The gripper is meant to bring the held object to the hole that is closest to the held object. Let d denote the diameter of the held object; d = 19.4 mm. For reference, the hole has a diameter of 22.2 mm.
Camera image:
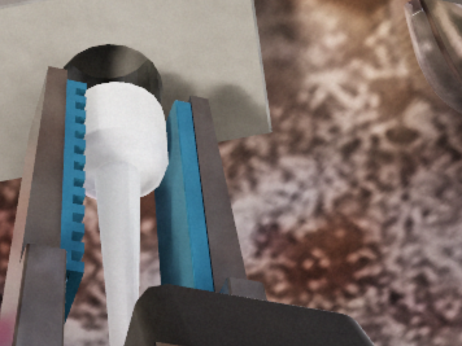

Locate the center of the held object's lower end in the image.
(115, 119)
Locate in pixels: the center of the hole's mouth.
(109, 92)
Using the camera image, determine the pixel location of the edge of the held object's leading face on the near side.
(113, 80)
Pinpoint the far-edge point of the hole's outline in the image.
(111, 137)
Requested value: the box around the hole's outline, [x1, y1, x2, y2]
[56, 44, 162, 137]
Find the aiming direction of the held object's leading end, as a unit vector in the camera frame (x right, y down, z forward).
[-0.05, -0.61, 0.79]
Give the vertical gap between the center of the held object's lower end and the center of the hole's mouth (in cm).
1.49
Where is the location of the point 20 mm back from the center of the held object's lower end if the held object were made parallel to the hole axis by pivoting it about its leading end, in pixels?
(117, 177)
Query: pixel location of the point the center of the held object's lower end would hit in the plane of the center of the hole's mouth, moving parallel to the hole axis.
(113, 83)
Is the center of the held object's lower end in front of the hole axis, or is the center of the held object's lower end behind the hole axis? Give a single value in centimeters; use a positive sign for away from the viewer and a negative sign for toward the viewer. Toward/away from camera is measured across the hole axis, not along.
-0.20
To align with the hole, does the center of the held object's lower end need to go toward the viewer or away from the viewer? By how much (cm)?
0.20 cm away
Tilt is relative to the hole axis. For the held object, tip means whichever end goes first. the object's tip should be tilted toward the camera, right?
no
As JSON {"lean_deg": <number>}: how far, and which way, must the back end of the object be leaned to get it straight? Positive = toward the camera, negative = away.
{"lean_deg": 10}
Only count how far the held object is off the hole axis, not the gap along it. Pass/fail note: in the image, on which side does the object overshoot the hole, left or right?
Right
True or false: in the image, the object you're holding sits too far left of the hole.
False
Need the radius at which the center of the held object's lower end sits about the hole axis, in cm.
0.21
